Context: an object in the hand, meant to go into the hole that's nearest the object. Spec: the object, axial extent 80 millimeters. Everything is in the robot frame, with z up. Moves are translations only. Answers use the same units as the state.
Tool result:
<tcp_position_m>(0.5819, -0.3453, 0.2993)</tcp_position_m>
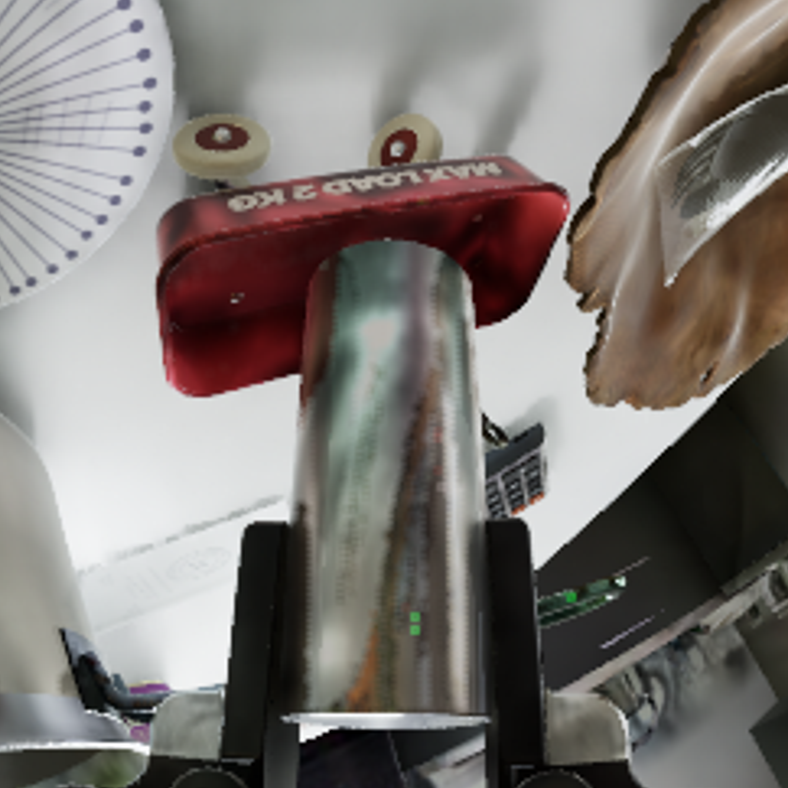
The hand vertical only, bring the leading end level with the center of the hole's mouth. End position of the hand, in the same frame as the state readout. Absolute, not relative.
(0.5819, -0.3453, 0.2880)

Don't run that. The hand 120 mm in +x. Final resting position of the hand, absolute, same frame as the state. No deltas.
(0.7019, -0.3453, 0.2993)
